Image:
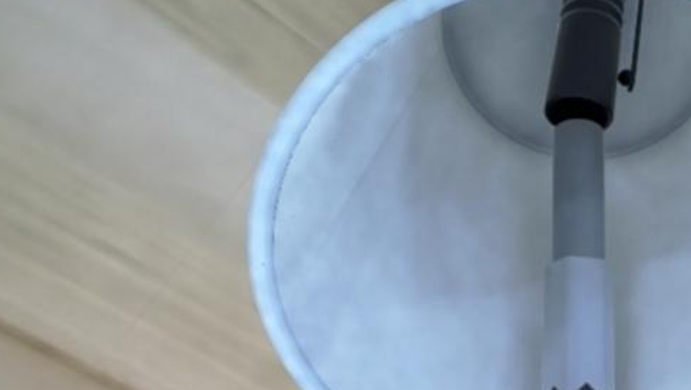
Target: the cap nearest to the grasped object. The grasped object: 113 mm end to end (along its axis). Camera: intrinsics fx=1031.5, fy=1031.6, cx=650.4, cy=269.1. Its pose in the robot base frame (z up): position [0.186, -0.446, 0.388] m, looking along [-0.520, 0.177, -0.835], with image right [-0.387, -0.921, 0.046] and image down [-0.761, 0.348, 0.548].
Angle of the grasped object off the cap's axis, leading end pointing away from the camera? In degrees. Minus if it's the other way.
1
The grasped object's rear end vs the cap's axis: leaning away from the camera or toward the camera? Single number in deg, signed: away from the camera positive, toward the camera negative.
-1
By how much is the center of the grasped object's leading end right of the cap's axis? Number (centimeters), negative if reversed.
0.04
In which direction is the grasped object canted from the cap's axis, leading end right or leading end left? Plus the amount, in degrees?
6° left
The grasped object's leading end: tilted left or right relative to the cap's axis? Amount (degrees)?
6° left
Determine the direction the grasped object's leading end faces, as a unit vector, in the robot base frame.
[0.48, -0.21, -0.85]
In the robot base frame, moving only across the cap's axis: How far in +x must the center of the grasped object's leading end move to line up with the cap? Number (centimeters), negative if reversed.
0.06
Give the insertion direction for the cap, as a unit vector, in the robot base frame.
[0.43, -0.31, -0.85]
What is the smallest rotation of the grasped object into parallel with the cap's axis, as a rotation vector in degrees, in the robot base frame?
[-5, 2, -3]
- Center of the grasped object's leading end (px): (578, 133)
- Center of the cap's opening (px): (578, 116)
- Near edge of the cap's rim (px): (580, 99)
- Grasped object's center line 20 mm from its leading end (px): (578, 233)
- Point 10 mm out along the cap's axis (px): (572, 164)
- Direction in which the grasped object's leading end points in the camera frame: [-0.03, -0.90, 0.43]
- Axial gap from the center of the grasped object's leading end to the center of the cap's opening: 0.31 cm
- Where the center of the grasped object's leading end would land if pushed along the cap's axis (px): (580, 118)
